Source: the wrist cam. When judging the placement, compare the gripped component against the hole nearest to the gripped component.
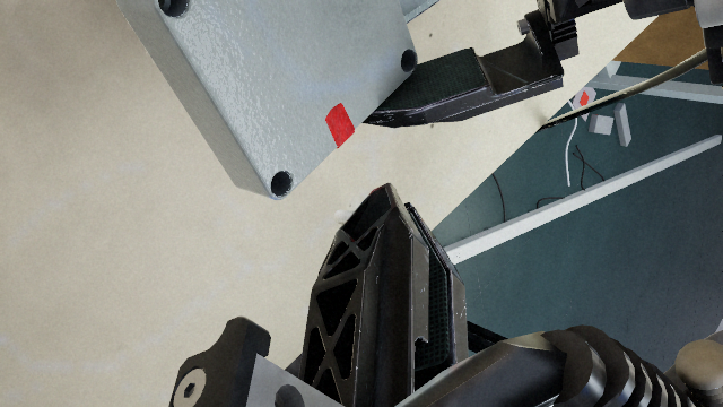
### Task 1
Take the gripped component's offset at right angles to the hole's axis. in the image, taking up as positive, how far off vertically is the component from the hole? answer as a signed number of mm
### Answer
-3.6 mm
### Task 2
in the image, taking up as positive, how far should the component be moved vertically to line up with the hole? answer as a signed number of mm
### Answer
+3.6 mm
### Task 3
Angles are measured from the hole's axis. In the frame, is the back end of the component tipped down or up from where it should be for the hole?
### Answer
up
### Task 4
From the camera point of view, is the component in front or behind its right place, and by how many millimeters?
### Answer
Behind, 4.6 mm
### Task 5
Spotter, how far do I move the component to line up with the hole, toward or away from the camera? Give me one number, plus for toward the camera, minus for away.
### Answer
+4.6 mm
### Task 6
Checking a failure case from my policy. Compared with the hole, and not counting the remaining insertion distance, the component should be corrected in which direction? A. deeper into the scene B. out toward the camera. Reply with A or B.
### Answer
B
